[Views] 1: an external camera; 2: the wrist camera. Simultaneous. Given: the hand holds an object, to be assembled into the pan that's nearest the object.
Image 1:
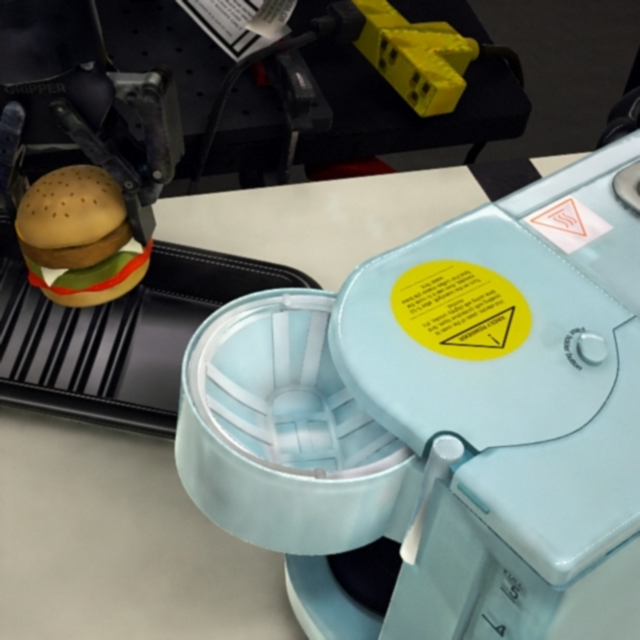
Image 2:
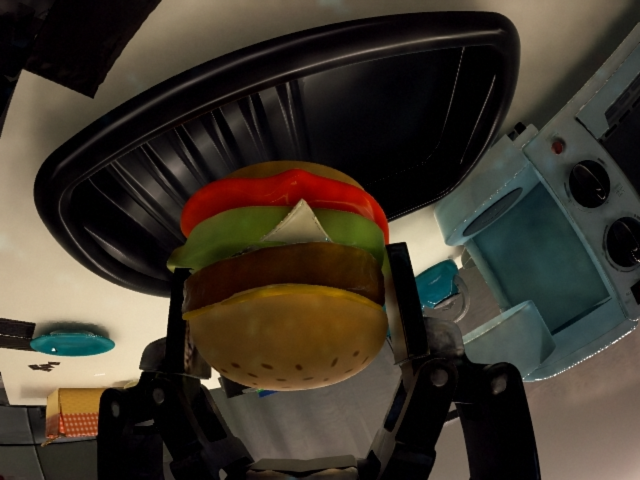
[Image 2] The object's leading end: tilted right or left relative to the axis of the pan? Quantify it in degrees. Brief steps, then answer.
Leading end at (287, 219)
50 mm back along its center line: (291, 346)
If it were straight, that would be at (337, 336)
The difference has a component of 43.9 px left
At about 2.92 px/mm, that's 43.9 / 2.92 = 15.0 mm
Its back end leans asin(15.0 / 50) = 17° that way, so its leading end points right
Answer: right, 17°

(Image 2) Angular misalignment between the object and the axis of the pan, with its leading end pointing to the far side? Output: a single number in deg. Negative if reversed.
5

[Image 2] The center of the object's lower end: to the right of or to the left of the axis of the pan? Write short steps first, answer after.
Leading end at (287, 219), pan at (321, 188)
Gap along the axis ≈ 18.5 mm
Pushed straight in, it lands at (273, 186)
Its miss has a component of 42.6 px left
Scale that way ≈ 2.18 px/mm
Offset = 42.6 / 2.18 = 19.5 mm
Answer: left

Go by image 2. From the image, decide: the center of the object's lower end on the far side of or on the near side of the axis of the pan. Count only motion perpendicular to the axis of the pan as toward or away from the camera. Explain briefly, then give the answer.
Image 2: leading end at (287, 219), pan at (321, 188)
Image 1: leading end at (93, 272), pan at (121, 318)
Let g be the gap along the axis, d the offset away from image 2's camera, and s the offset to the right in image 2
s ≈ -19.5 mm
In image 2 it looks 4.6 mm out along the axis: 0.82 g + 0.56 d + 0.05 s = 4.6
In image 1 it looks 26.2 mm out along the axis: 0.7 g - 0.71 d - 0.05 s = 26.2
Solving: g = 18.6 mm, d = -17.2 mm
Answer: near side

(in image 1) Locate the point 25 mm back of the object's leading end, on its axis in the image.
(82, 238)

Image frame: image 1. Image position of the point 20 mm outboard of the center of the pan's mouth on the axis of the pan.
(123, 294)

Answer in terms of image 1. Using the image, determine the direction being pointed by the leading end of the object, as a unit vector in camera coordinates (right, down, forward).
[0.16, 0.76, 0.63]

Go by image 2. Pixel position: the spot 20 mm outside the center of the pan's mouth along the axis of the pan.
(338, 220)

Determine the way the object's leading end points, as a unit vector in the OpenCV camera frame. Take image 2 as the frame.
[-0.08, -0.88, 0.47]

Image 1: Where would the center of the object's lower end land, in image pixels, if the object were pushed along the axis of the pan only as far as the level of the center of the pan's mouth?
(92, 294)
